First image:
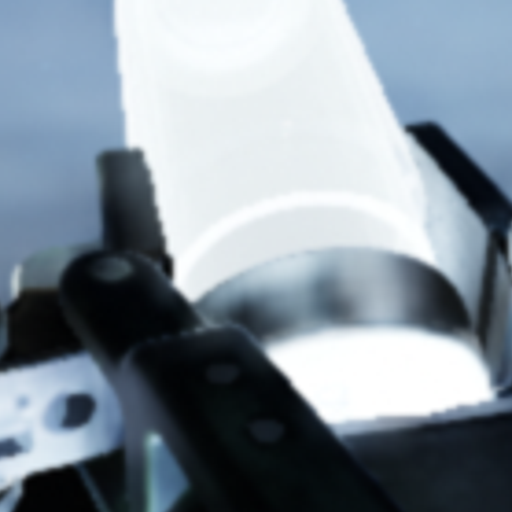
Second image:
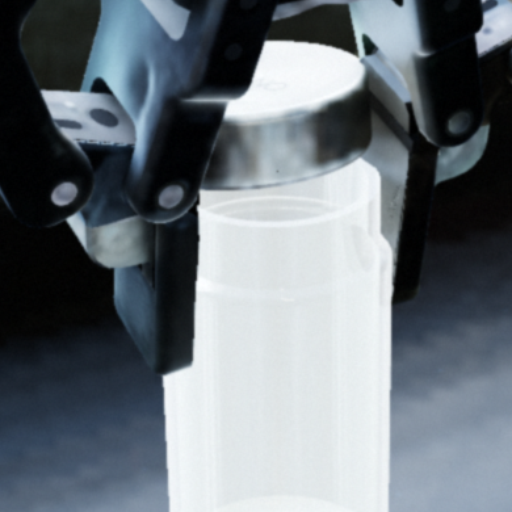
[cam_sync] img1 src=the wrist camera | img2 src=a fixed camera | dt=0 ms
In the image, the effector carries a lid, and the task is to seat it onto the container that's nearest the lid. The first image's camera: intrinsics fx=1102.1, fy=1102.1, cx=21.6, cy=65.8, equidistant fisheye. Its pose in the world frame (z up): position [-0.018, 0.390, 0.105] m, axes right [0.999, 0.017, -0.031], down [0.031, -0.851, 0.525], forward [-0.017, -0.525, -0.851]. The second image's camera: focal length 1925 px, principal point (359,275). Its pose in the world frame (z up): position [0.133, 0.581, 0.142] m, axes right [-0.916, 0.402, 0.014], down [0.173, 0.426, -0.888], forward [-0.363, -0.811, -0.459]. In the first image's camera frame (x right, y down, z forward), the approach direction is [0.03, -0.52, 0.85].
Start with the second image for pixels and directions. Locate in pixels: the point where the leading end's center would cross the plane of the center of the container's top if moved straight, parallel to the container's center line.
(251,168)

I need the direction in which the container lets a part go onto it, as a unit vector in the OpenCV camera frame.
[-0.01, 0.89, 0.46]

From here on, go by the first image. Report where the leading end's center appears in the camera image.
(311,355)

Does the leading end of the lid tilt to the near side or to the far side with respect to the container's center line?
Near side

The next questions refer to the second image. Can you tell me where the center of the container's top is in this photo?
(273,180)

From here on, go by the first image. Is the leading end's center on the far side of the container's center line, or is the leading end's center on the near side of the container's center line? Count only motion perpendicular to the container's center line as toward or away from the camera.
Far side

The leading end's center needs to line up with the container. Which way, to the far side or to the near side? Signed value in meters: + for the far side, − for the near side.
-0.0065

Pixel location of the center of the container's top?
(300,301)

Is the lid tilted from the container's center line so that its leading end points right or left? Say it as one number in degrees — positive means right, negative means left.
-1

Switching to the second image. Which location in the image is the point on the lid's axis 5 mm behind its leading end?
(248,121)

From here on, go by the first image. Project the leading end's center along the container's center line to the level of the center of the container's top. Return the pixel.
(306,333)

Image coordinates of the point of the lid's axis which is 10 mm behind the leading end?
(325,414)

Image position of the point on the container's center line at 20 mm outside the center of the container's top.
(325,413)

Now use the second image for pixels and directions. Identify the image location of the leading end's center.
(250,147)

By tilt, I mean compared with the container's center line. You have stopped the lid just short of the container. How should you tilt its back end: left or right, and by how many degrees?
Right, 4°

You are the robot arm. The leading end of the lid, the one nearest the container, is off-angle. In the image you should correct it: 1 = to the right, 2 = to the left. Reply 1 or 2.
2

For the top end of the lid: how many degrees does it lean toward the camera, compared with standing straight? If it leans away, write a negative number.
-4°

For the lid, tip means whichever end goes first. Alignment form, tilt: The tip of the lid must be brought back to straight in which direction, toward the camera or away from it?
The tip must be brought back 4° away from the camera.
